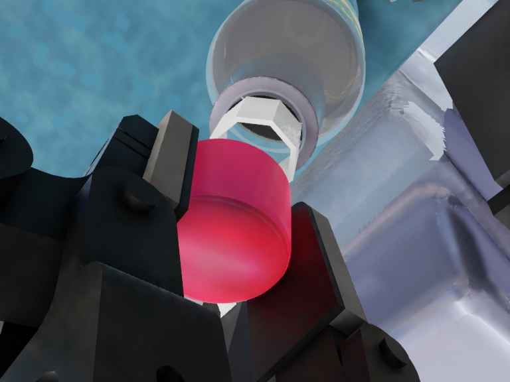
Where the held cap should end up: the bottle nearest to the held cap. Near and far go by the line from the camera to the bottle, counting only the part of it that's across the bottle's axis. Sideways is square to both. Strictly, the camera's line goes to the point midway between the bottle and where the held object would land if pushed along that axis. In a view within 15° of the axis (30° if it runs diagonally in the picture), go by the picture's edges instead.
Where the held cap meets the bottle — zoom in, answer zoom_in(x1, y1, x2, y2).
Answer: zoom_in(80, 0, 370, 290)
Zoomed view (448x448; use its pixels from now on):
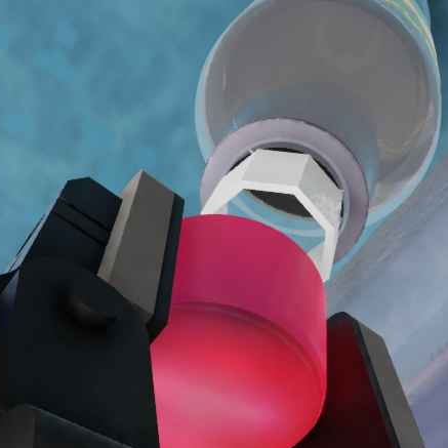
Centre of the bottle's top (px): (265, 246)
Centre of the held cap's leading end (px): (222, 303)
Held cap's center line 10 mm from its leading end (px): (214, 348)
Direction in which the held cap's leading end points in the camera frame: [0.06, -0.60, 0.80]
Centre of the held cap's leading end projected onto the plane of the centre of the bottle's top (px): (252, 236)
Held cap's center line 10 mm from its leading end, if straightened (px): (206, 340)
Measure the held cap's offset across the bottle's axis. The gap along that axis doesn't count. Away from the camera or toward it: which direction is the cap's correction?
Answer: Away from the camera.
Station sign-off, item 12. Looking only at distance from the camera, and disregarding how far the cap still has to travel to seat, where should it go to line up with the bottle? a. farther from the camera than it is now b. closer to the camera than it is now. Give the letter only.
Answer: a
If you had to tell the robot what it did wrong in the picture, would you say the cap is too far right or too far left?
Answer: I'd say it's too far left.
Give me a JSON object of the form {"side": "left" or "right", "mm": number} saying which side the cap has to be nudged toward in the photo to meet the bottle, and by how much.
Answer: {"side": "right", "mm": 2.7}
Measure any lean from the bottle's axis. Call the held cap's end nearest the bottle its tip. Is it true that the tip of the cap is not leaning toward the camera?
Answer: No
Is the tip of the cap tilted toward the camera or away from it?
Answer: toward
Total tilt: 9.7 deg
